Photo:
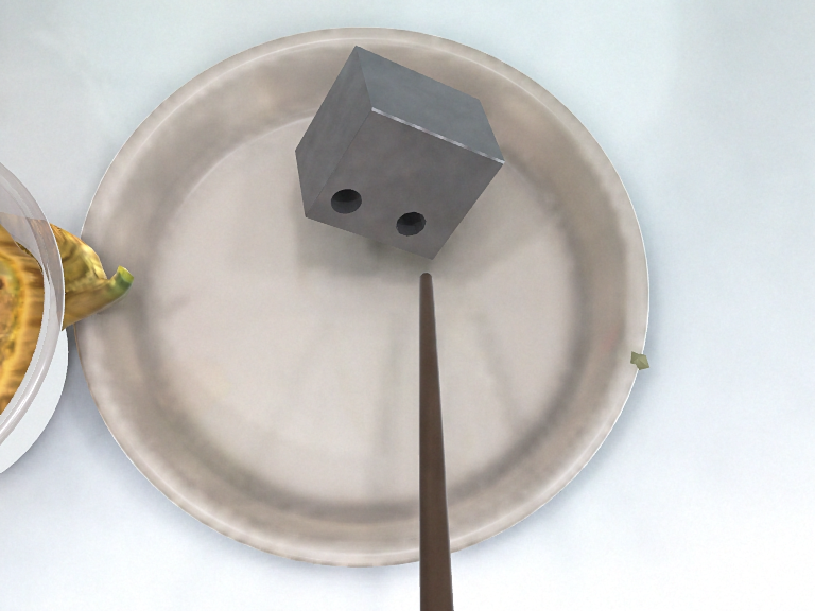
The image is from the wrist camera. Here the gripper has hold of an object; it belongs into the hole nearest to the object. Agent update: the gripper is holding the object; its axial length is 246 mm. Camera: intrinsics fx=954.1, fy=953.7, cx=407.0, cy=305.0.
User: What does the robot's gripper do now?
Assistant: Swing the object's tail end 7 degrees right and 12 degrees to the far side, pivoting on its leading end. Move the object 2 mm to the near side. Then push it straight in.
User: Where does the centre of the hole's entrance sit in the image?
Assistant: (410, 224)
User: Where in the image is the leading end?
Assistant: (425, 275)
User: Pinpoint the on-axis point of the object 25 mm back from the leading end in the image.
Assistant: (427, 324)
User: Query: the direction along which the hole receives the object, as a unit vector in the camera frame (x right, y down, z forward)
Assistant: [-0.17, -0.69, 0.70]
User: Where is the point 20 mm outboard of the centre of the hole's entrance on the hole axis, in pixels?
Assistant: (422, 266)
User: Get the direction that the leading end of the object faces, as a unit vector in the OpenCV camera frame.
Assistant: [0.00, -0.56, 0.83]
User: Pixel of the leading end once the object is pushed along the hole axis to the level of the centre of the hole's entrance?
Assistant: (412, 228)
